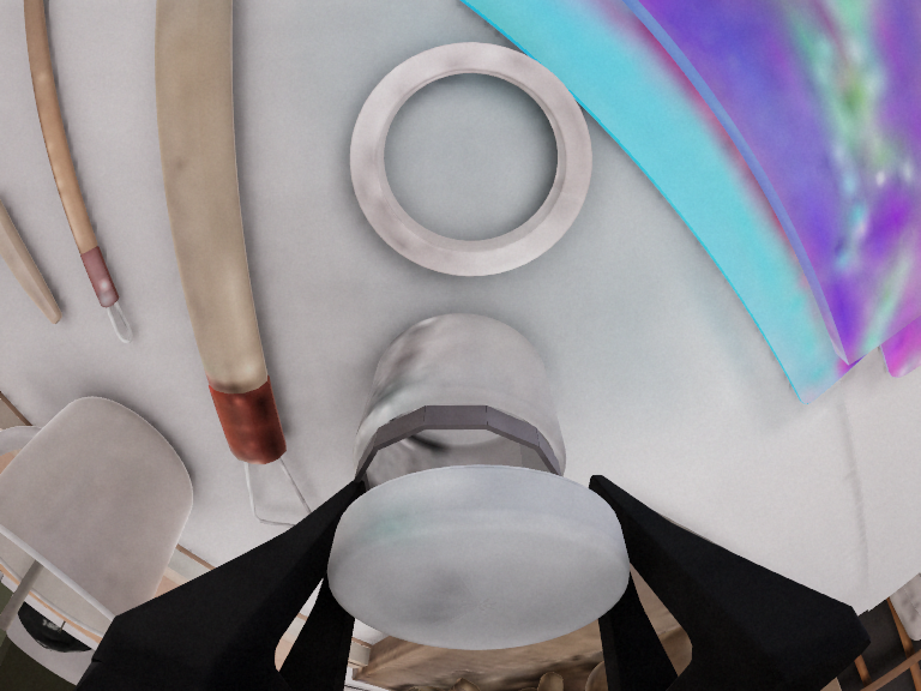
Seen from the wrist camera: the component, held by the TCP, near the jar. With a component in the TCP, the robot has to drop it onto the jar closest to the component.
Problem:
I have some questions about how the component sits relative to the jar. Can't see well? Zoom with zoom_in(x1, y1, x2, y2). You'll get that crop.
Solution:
zoom_in(330, 221, 800, 691)
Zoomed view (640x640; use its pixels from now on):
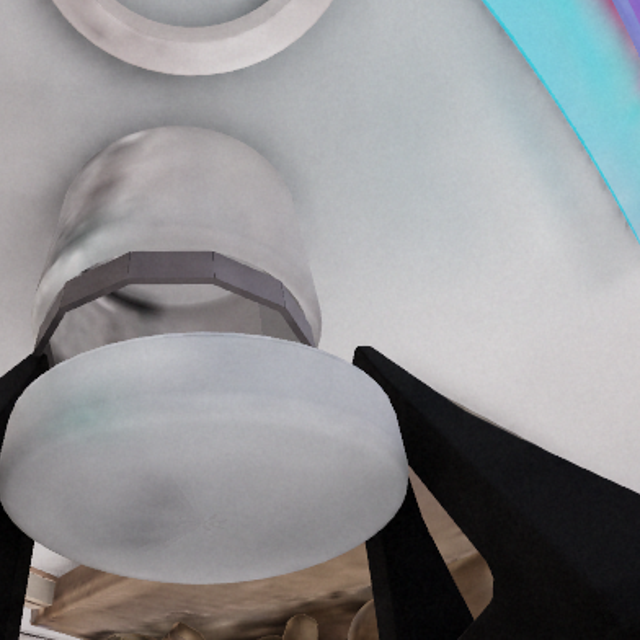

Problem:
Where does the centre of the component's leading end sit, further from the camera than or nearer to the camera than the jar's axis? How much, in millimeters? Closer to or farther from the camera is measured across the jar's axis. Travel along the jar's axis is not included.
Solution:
nearer, 7.5 mm

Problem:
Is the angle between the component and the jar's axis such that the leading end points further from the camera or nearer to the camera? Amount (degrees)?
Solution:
nearer, 1°

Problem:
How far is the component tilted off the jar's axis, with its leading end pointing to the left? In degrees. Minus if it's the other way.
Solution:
0

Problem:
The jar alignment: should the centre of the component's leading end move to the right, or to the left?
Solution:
left

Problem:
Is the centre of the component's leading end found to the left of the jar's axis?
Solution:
no

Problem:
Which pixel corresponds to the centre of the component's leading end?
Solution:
[202, 461]

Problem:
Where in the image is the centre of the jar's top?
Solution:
[174, 381]

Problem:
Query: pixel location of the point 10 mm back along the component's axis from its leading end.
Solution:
[202, 517]

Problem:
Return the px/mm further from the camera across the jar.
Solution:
3.3

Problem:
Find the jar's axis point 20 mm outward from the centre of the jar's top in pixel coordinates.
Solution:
[172, 470]

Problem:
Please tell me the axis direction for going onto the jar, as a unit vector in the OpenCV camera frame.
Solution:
[0.02, -0.51, 0.86]

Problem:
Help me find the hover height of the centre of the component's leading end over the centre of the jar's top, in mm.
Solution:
22.9 mm

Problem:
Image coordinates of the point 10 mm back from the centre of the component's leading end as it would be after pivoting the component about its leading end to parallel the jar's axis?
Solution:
[203, 517]

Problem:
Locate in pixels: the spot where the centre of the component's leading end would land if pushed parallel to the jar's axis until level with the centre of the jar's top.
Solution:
[200, 355]
